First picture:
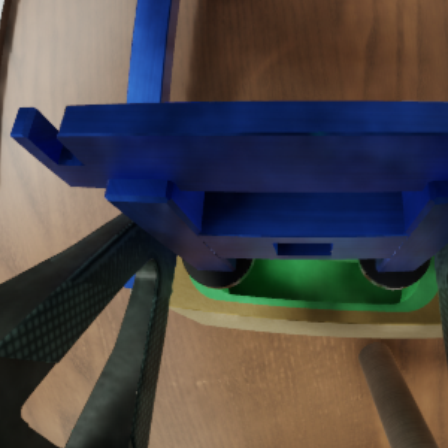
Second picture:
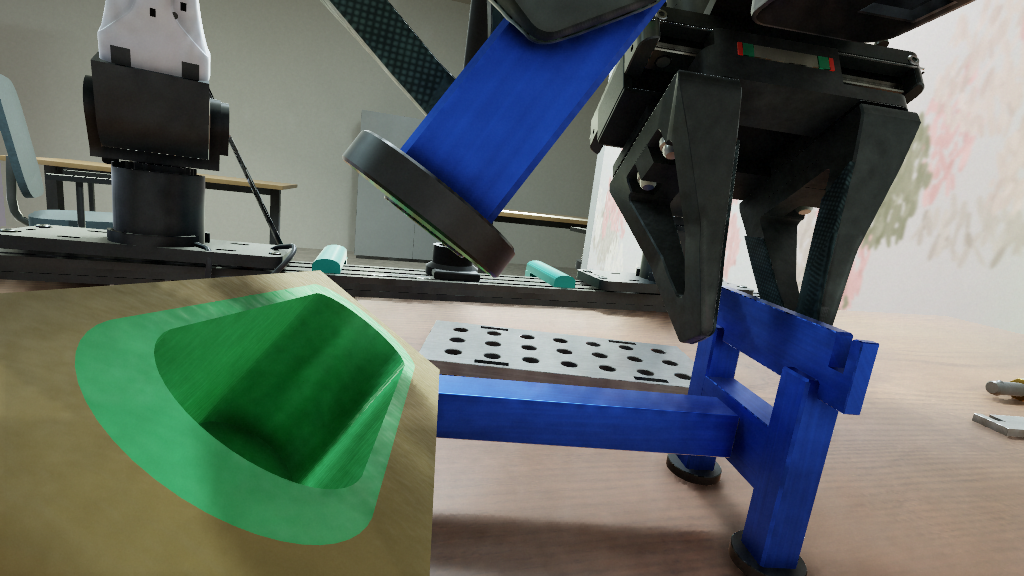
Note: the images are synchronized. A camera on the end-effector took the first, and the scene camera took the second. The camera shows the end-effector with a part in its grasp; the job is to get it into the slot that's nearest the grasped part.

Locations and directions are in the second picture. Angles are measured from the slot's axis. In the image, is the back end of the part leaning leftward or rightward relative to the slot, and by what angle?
Leftward, 4°
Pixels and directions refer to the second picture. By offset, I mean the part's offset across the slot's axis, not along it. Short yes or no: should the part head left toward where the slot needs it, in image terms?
No
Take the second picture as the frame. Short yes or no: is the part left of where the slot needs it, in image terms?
Yes
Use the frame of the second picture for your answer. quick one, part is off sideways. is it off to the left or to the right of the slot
to the left
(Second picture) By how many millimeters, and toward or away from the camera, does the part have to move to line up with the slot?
2.0 mm toward the camera.
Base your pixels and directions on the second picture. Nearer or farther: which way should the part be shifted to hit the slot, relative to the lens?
Nearer
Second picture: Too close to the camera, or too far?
Too far.
